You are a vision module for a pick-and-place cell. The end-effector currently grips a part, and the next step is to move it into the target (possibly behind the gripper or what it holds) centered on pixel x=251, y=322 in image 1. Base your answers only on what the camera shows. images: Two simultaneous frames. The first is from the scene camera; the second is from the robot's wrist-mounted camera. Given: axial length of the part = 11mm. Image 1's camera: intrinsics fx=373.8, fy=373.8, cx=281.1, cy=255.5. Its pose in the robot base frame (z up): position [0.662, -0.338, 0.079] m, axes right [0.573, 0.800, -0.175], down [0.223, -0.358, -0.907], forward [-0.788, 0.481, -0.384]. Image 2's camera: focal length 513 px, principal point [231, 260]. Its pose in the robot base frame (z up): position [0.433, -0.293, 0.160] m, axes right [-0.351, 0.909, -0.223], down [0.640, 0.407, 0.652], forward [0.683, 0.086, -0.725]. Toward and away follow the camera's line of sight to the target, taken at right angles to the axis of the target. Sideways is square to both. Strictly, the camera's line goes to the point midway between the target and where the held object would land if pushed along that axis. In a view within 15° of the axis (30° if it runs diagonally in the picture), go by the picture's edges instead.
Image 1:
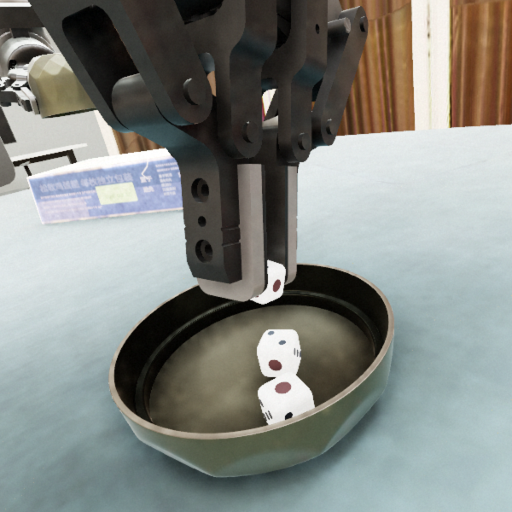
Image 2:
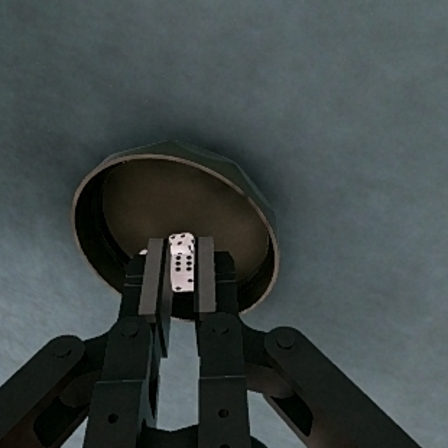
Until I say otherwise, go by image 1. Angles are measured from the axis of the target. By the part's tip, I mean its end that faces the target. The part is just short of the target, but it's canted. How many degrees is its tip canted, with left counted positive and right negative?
+18.0°
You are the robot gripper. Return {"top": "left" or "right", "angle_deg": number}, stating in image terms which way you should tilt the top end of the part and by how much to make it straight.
{"top": "left", "angle_deg": 18.0}
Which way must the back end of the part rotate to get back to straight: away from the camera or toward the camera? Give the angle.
Toward the camera, 4.0°
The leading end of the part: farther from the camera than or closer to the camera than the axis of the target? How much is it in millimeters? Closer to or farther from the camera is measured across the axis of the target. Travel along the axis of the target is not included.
farther, 4.8 mm
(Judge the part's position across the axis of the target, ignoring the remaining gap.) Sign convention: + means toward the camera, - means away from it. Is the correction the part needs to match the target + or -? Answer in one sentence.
The correction is +.
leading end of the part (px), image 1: [260, 297]
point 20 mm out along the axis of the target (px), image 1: [236, 262]
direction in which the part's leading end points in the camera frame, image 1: [-0.12, 0.95, 0.27]
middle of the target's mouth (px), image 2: [172, 249]
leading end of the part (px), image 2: [184, 260]
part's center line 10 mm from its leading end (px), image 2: [184, 282]
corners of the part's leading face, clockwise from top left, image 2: [169, 252], [198, 251], [199, 268], [171, 269]
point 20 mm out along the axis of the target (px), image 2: [155, 285]
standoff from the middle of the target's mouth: 5.1 mm
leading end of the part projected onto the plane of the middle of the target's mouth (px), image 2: [188, 251]
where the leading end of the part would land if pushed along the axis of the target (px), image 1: [263, 311]
